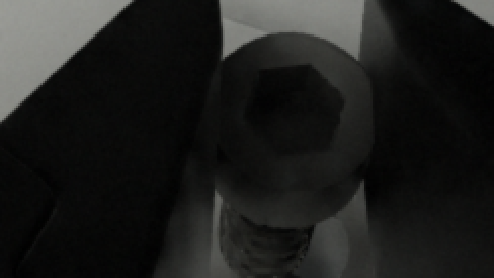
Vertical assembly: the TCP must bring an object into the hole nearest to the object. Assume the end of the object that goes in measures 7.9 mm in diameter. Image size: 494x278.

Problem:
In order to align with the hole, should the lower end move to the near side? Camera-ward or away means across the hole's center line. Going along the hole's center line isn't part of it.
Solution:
No

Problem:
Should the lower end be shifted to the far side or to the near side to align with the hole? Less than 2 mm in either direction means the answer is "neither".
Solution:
Far side

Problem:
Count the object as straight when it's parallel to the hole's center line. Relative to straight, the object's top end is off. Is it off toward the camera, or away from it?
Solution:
toward

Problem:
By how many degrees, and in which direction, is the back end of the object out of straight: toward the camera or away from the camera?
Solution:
11°, toward the camera

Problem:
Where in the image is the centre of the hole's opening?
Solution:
(300, 243)

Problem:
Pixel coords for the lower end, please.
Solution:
(262, 237)

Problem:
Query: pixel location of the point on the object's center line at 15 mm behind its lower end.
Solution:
(277, 175)

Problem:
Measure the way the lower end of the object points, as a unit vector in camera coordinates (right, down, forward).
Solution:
[-0.01, 0.51, 0.86]

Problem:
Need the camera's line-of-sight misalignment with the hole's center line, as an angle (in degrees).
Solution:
30

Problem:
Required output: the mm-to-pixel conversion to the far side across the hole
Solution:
9.5

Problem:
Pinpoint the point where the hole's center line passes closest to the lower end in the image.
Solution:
(312, 199)

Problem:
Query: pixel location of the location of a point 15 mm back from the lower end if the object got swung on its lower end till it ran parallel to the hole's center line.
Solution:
(284, 143)
